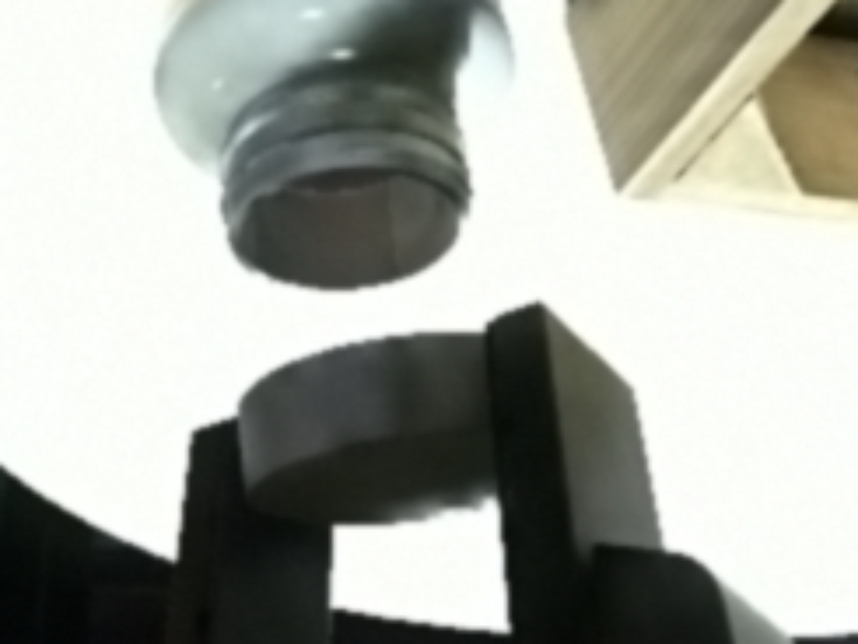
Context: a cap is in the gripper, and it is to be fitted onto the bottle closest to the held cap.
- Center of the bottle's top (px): (349, 235)
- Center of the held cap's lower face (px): (401, 393)
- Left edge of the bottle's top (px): (227, 248)
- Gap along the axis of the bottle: 26.8 mm
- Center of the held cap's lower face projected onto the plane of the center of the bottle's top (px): (377, 206)
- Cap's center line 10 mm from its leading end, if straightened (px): (411, 475)
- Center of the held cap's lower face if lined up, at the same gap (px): (369, 418)

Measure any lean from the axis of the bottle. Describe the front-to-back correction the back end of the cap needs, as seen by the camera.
Leaning toward the camera

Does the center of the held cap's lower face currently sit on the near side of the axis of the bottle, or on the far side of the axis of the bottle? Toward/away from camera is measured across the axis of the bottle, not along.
Near side
